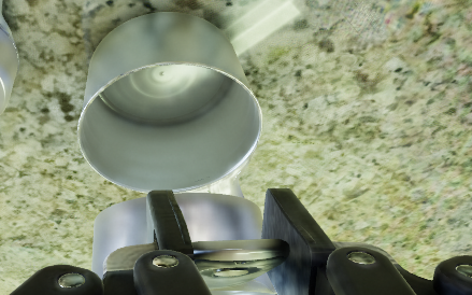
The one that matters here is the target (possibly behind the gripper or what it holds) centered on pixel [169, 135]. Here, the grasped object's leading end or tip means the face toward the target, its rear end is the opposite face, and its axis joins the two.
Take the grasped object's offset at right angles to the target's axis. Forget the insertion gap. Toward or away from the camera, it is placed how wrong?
Too much toward the camera
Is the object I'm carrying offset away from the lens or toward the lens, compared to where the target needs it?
It's offset toward the lens.
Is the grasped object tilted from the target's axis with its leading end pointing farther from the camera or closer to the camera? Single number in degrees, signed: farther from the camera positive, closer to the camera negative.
-22.8
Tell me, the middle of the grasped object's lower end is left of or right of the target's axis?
left
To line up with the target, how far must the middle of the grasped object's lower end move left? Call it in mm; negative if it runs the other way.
-1.1
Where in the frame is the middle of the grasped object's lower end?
(176, 214)
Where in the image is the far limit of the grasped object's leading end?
(179, 232)
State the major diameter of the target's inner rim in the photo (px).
179 px
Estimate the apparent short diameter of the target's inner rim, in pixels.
125 px
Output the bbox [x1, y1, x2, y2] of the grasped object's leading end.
[94, 190, 259, 232]
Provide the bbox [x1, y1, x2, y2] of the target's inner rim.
[80, 66, 259, 192]
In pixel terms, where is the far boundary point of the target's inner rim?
(176, 191)
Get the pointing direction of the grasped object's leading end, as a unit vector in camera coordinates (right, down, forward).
[-0.04, -0.93, 0.35]
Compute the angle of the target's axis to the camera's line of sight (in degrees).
45.7 deg
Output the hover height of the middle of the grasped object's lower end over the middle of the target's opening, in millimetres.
53.0 mm
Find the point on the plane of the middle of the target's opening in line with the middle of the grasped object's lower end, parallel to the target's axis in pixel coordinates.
(165, 122)
